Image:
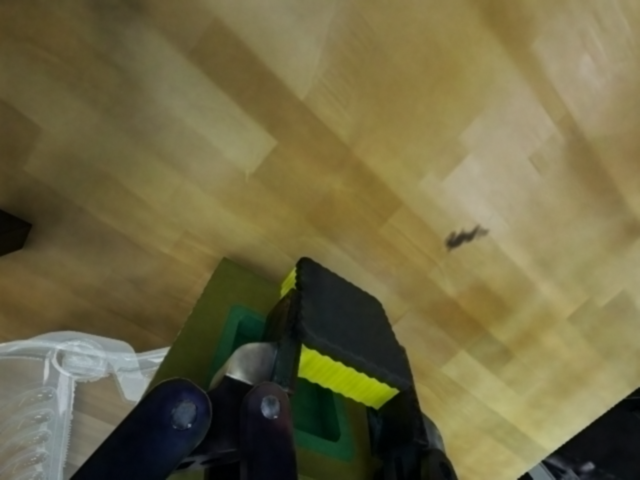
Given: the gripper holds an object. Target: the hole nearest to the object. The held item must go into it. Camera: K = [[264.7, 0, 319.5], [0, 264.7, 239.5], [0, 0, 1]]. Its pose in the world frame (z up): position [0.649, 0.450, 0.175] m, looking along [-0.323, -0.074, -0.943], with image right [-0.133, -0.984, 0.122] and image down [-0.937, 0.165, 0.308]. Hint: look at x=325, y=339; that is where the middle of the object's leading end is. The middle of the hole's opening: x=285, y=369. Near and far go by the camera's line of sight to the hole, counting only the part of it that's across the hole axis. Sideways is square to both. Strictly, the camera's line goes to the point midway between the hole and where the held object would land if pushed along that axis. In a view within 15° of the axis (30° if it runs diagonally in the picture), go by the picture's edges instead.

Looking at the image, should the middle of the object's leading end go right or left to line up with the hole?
left
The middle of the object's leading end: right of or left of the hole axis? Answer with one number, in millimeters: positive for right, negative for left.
6.2
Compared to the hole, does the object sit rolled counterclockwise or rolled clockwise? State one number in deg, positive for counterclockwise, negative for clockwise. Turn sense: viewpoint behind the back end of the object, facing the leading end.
1
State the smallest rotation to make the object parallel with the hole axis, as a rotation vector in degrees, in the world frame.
[5, 6, 1]
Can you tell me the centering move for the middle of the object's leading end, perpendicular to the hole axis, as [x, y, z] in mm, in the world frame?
[5.0, 5.5, 0.8]
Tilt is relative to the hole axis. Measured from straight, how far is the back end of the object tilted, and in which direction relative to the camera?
6°, toward the camera
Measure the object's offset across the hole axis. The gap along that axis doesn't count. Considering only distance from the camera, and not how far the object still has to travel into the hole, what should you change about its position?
Move it closer to the camera
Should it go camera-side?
Yes.
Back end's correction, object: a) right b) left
b
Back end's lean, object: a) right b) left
a
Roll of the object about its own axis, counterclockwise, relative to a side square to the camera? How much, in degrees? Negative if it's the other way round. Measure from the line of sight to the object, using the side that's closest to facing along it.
35
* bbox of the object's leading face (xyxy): [270, 281, 383, 414]
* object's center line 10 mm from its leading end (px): x=339, y=325
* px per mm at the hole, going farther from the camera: 1.4
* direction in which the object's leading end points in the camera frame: [-0.59, 0.74, 0.31]
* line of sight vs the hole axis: 54°
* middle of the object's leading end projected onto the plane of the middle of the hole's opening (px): x=298, y=374
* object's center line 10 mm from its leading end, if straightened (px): x=338, y=322
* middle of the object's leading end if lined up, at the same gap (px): x=312, y=333
